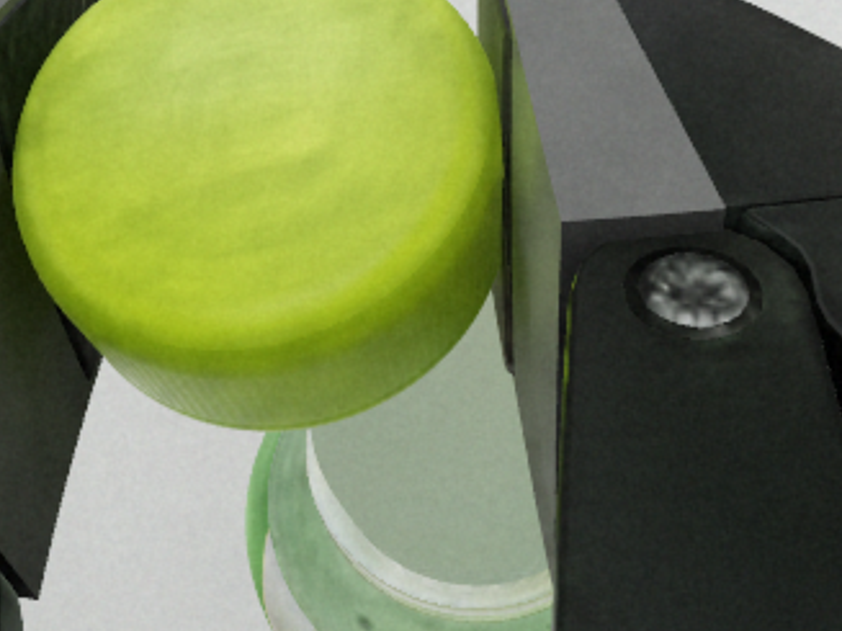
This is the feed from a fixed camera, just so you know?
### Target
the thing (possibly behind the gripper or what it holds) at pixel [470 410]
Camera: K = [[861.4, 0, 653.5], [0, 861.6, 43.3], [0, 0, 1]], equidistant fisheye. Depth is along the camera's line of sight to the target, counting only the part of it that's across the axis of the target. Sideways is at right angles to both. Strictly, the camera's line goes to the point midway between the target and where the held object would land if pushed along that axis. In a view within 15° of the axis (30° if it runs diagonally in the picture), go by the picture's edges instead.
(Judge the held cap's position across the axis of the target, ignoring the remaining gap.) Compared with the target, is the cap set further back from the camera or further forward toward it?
Further back

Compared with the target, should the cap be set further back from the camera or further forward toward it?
Further forward

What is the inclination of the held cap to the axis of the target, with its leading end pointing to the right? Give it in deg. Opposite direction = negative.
1

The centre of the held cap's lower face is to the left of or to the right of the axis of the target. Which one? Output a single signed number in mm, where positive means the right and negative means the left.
-10.1

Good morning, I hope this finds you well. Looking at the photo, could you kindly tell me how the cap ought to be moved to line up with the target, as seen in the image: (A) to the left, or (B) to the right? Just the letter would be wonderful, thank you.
B
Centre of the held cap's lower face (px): (277, 208)
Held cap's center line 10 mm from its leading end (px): (244, 118)
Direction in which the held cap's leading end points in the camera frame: [-0.16, 0.66, 0.74]
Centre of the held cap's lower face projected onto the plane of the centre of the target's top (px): (320, 323)
